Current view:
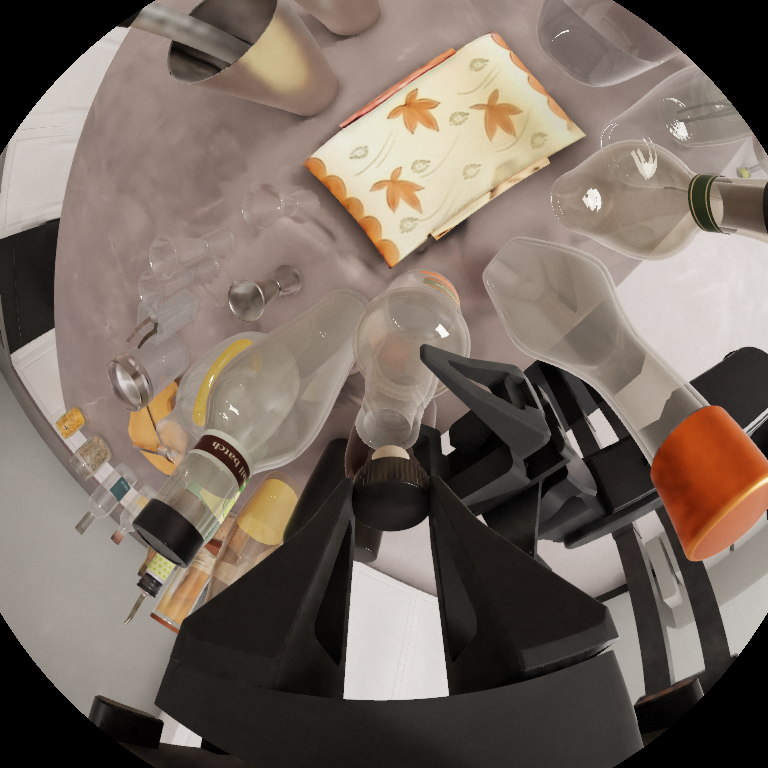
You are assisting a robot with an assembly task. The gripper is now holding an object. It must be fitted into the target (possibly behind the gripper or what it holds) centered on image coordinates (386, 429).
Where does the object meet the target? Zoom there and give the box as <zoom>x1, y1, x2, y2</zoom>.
<zoom>330, 370, 510, 550</zoom>
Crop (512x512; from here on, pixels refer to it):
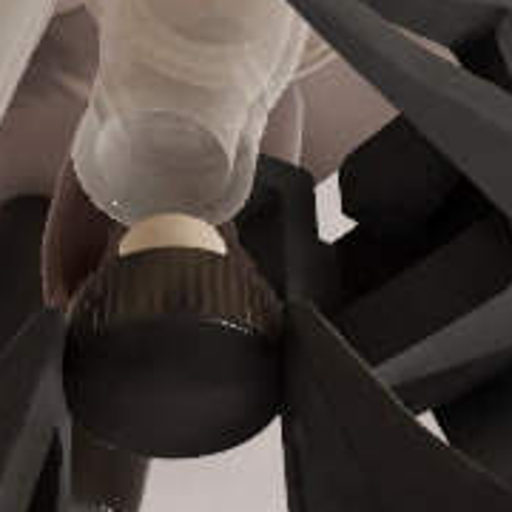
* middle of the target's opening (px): [160, 169]
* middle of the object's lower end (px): [171, 251]
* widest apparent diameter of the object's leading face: 107 px
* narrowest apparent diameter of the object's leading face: 80 px
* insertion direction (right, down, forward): [0.19, -0.50, 0.85]
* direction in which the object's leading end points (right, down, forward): [0.00, -0.44, 0.90]
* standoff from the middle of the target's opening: 0.0192 m
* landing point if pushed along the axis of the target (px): [192, 169]
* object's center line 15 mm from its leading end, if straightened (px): [152, 329]
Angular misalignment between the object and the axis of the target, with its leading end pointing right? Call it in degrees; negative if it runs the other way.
-10
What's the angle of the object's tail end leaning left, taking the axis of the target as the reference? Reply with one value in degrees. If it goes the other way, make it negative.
-10
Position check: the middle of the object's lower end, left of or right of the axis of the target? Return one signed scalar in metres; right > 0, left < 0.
0.0050
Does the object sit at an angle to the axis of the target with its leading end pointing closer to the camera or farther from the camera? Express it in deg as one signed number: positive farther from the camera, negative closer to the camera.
6
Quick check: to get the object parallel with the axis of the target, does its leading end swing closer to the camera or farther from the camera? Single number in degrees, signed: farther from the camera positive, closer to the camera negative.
-6
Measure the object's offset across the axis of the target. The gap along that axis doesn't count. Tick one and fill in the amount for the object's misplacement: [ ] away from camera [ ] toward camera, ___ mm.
Toward camera, 1.7 mm
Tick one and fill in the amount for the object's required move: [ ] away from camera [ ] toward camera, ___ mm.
Away from camera, 1.7 mm
